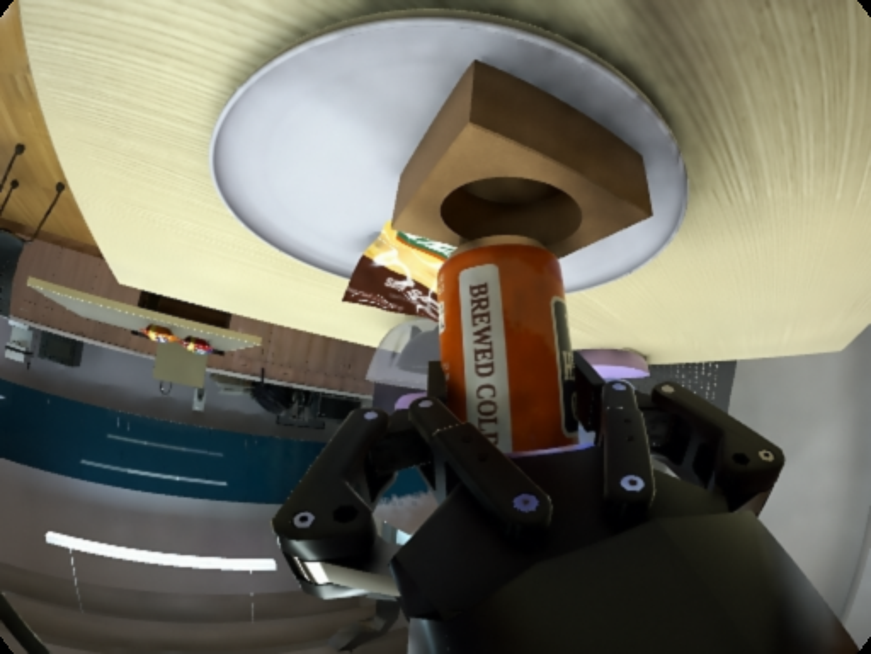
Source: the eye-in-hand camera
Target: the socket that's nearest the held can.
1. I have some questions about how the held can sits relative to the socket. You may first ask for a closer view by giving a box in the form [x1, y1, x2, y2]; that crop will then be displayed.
[270, 80, 760, 570]
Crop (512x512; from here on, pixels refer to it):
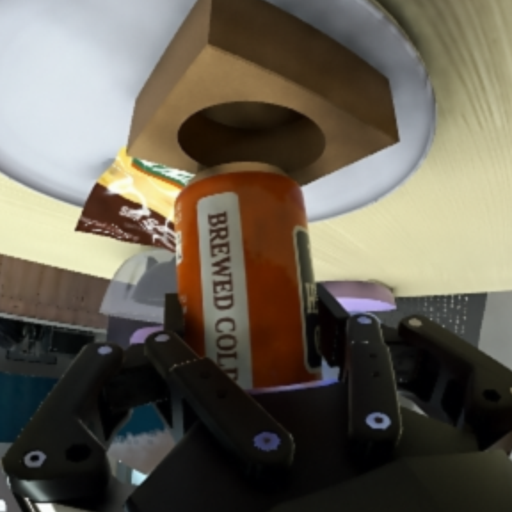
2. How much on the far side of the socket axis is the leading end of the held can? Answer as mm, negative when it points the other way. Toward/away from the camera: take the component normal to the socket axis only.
+26.6
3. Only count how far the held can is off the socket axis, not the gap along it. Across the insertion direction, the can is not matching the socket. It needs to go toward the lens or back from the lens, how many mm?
Toward the lens, 26.6 mm.
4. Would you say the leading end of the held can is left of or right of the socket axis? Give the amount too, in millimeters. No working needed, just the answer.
5.4 mm left
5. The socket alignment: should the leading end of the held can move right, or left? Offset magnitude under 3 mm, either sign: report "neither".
Right
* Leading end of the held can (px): (236, 184)
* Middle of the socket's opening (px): (251, 144)
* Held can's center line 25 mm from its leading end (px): (242, 237)
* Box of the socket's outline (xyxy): [177, 101, 325, 176]
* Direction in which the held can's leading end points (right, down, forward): [-0.05, -0.97, 0.23]
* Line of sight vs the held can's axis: 66°
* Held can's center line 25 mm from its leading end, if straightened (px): (233, 237)
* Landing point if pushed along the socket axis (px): (237, 172)
